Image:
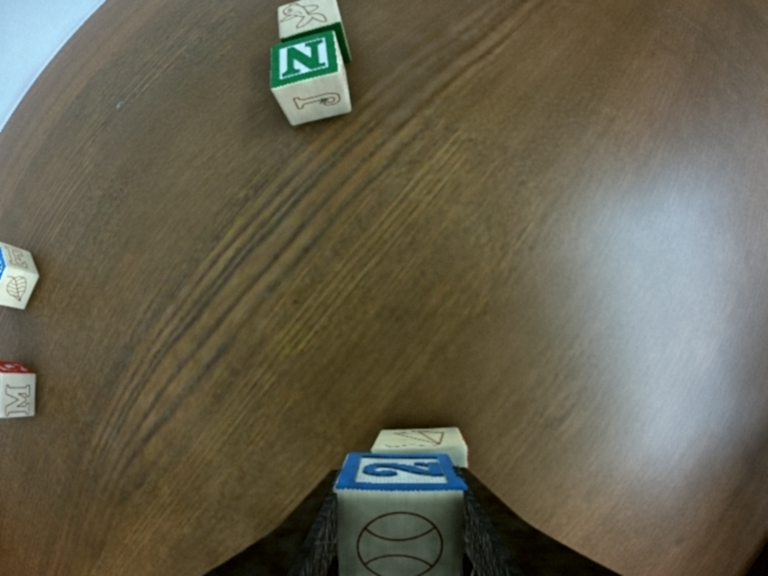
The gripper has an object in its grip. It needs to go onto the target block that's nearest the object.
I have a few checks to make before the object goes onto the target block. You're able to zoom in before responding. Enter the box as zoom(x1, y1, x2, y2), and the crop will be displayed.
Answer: zoom(270, 346, 500, 576)
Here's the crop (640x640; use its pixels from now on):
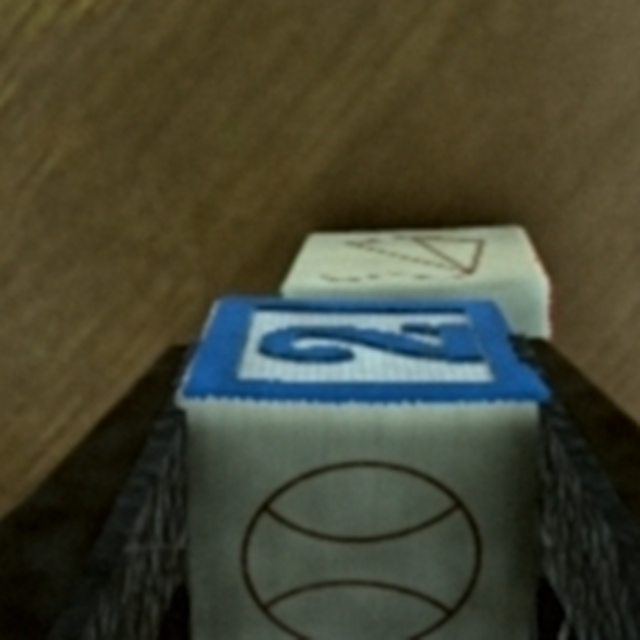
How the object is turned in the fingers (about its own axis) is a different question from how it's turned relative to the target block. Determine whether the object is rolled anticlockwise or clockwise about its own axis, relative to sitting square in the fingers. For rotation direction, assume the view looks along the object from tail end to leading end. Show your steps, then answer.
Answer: Across its leading end, its midline runs from (214, 419) to (493, 422)
Square in the fingers, that would run from (214, 423) to (493, 418)
So it's rolled about 2° clockwise
Answer: Clockwise
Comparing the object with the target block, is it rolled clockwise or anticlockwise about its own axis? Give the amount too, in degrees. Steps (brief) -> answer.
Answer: Across its leading end, its midline runs from (214, 419) to (493, 422)
Matched to the target block, that would run from (214, 426) to (493, 415)
So it's rolled about 3° clockwise
Answer: 3 degrees clockwise
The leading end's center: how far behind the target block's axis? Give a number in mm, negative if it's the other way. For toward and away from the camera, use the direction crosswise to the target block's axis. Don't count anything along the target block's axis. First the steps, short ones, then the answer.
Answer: Leading end at (354, 424), target block at (416, 412)
Gap along the axis ≈ 2.8 mm
Pushed straight on, it lands at (356, 415)
Its miss has a component of 7.3 px away from the viewer
Scale that way ≈ 7.99 px/mm
Offset = 7.3 / 7.99 = 0.9 mm
Answer: 0.9
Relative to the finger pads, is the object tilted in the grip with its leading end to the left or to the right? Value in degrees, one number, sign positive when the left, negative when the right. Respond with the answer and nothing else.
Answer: 0
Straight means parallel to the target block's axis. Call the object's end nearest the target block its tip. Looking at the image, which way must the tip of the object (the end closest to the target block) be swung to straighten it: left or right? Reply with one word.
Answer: right
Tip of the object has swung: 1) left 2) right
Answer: 1
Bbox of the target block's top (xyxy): [274, 279, 553, 526]
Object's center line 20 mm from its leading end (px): (358, 507)
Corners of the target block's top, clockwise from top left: (274, 288), (553, 279), (551, 519), (286, 526)
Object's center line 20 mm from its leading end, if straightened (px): (340, 506)
